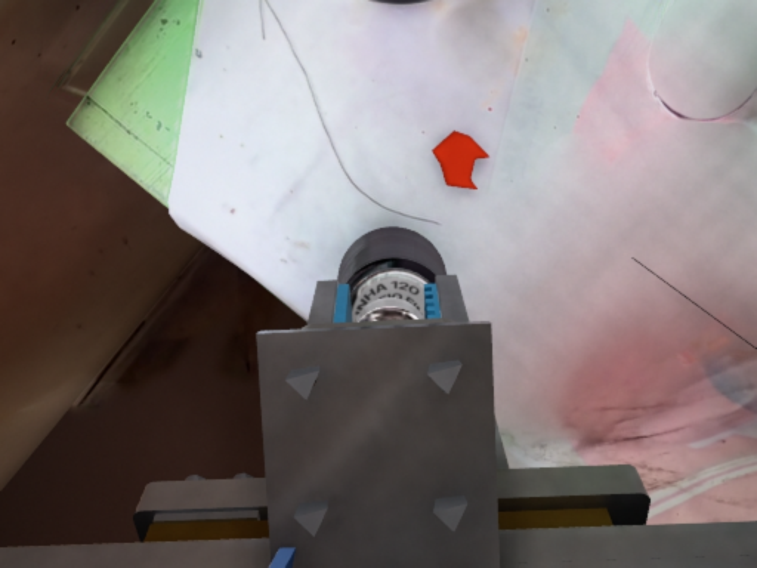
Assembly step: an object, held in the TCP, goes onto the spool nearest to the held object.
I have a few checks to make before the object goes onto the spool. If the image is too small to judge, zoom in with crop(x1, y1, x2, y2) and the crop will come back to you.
crop(270, 210, 470, 410)
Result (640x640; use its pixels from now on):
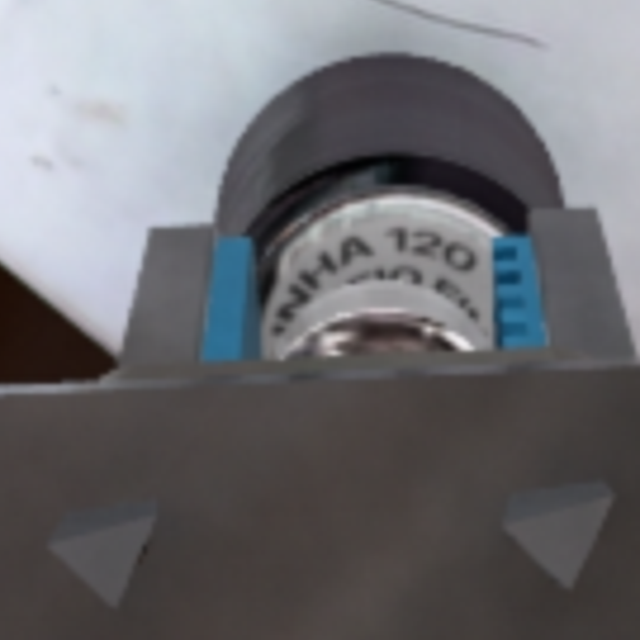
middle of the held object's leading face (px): (383, 387)
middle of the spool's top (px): (397, 356)
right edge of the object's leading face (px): (501, 388)
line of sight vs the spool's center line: 10°
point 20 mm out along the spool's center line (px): (402, 398)
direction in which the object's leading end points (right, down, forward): [0.02, -0.32, 0.95]
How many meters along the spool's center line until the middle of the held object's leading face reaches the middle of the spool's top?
Hard to tell when looking along the axis: about 0.0050 to 0.0260 m. A look from the side would settle it.
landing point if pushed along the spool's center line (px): (381, 361)
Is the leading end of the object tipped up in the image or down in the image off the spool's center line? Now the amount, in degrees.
Unclear from this view: somewhere between 36° up and 8° up. A closer look or another angle would help.
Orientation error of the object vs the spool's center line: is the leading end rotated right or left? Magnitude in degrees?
Can't tell exactly from this view: somewhere between 12° left and 16° right. A closer look or another angle would help.
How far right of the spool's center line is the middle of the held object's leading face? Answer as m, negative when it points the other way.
-0.0015
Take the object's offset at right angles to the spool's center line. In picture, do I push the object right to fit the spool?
Yes
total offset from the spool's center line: 0.0016 m
